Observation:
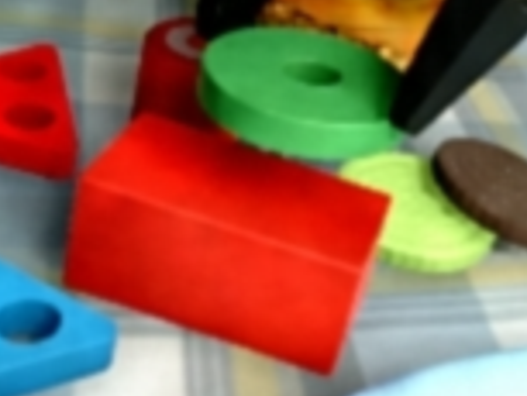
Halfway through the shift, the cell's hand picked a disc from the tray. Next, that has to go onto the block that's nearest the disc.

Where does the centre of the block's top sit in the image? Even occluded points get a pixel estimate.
(244,184)

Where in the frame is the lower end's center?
(304,105)

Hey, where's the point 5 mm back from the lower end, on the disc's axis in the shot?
(309,84)

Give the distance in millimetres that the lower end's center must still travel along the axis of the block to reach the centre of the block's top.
18.3 mm

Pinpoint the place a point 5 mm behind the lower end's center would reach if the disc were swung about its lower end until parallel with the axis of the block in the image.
(309,85)

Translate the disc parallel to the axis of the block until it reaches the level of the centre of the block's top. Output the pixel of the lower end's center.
(286,178)

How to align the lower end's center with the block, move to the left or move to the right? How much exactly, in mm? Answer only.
8.1 mm left

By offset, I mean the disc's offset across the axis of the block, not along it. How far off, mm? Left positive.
-8.1 mm

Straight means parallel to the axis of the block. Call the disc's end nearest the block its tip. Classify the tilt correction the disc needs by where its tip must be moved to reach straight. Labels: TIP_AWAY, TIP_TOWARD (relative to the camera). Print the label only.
TIP_AWAY

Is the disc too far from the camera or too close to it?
Too far from the camera, by 5.1 mm.

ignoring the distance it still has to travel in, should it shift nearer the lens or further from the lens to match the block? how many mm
nearer the lens, 5.1 mm
